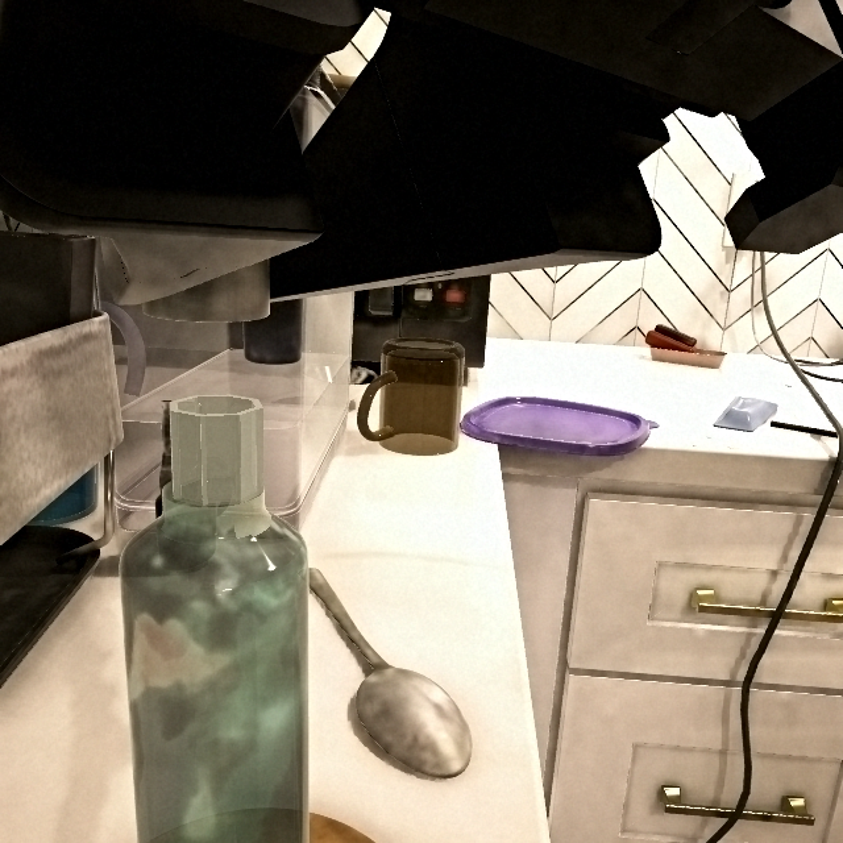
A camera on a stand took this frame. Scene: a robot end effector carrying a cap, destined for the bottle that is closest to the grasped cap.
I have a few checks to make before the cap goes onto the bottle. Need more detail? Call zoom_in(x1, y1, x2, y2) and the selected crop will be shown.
zoom_in(90, 250, 300, 460)
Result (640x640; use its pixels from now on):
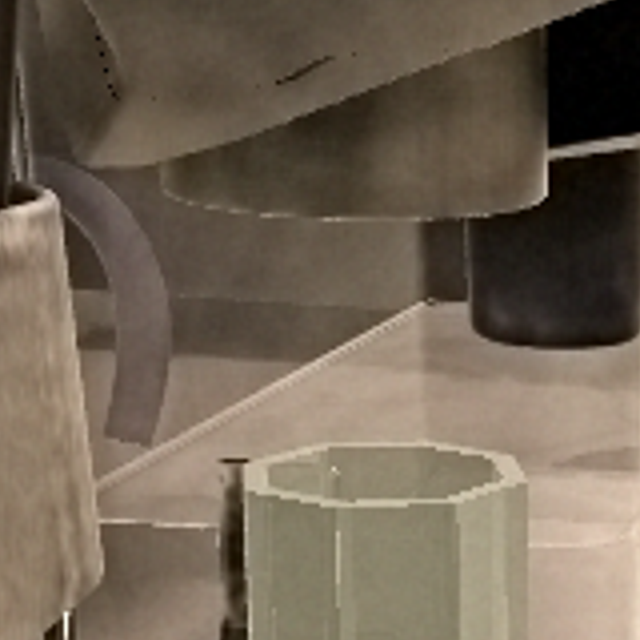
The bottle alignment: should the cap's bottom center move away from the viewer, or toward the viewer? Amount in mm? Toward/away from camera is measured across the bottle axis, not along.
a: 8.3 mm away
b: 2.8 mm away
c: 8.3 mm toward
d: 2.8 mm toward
d
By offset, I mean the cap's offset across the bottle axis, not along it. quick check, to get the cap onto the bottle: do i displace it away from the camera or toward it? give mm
toward the camera, 2.8 mm
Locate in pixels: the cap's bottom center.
(358, 192)
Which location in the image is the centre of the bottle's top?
(385, 471)
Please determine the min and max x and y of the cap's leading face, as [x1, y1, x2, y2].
[160, 168, 547, 221]
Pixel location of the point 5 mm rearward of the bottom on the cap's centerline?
(356, 111)
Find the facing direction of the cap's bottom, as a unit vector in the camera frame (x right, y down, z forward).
[-0.06, 0.96, 0.28]
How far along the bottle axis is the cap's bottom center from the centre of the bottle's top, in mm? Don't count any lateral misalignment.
17.1 mm
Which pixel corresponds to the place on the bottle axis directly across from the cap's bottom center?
(379, 198)
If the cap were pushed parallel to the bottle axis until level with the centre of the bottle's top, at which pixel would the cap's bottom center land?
(365, 461)
